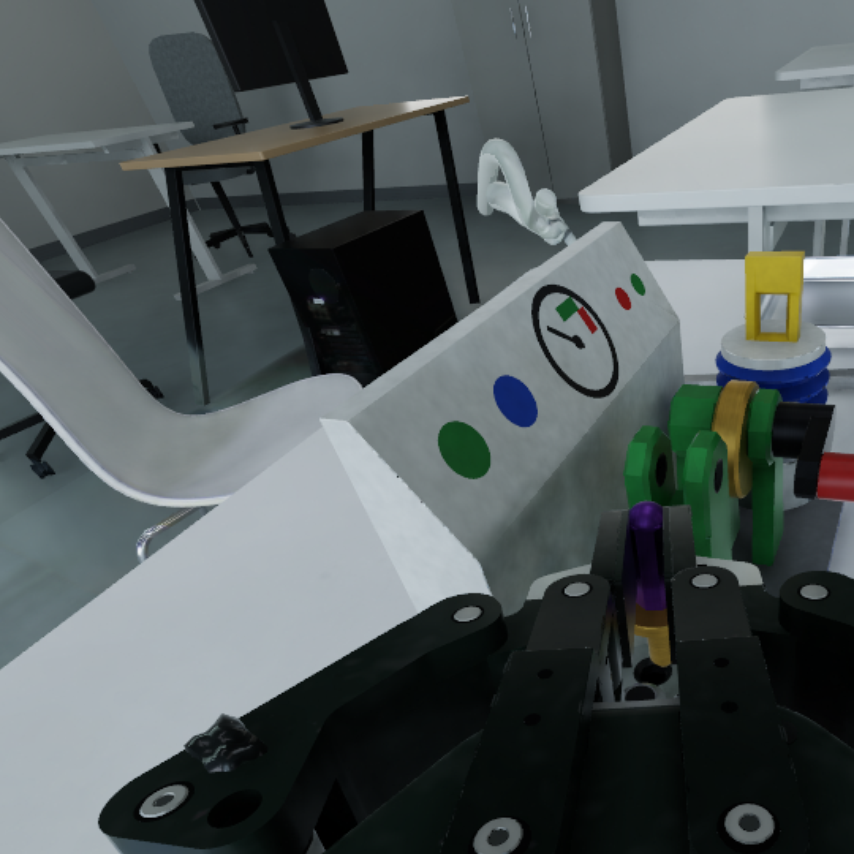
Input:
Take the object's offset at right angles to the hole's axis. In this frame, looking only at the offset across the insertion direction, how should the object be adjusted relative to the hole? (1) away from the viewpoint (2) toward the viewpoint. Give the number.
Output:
1
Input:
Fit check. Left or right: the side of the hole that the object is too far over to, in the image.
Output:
Right
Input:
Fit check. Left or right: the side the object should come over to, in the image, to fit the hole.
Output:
Left
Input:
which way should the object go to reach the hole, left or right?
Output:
left
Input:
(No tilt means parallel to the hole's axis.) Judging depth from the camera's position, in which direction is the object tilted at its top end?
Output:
Toward the camera's position
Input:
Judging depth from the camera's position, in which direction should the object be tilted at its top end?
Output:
Away from the camera's position
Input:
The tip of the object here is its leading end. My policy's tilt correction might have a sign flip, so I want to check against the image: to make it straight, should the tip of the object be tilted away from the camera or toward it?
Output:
The tip should be tilted toward the camera.
